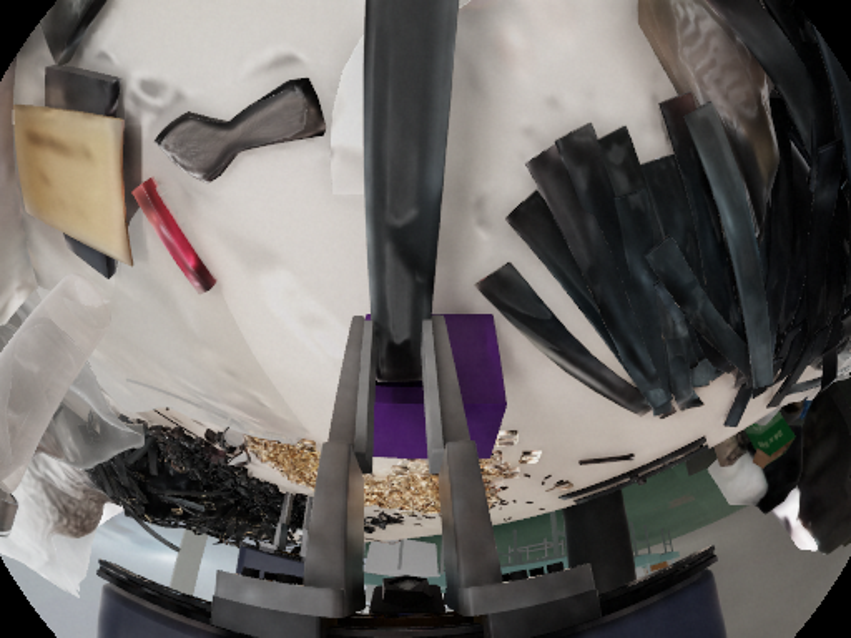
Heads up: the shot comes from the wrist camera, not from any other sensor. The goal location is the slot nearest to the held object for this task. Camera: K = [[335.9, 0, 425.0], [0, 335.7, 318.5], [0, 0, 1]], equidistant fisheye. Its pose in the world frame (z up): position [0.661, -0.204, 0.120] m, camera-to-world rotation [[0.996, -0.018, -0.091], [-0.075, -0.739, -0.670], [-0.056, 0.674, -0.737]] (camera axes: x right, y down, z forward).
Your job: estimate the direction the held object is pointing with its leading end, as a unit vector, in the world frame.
[-0.13, -0.99, -0.01]

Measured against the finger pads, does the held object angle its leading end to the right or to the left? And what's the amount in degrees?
1° left

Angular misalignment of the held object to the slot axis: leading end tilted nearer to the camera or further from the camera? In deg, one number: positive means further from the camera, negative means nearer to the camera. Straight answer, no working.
1

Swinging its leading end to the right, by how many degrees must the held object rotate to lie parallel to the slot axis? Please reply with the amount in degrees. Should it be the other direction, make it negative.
5

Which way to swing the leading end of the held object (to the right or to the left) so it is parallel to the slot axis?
right

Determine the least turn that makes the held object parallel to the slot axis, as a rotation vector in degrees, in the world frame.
[0, 0, 5]

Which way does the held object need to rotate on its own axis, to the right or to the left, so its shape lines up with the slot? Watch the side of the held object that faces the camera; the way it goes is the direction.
left

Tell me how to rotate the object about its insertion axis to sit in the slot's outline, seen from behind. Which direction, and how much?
Clockwise, 7 degrees

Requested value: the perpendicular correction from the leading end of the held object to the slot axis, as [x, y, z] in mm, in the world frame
[-0.2, 0.0, 0.5]
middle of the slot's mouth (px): (400, 382)
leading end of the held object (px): (401, 379)
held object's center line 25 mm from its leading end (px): (401, 339)
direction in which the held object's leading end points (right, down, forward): [-0.06, 0.73, 0.68]
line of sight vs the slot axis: 37°
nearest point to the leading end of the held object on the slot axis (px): (400, 380)
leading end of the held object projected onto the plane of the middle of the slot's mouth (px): (401, 381)
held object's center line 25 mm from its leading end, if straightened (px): (395, 338)
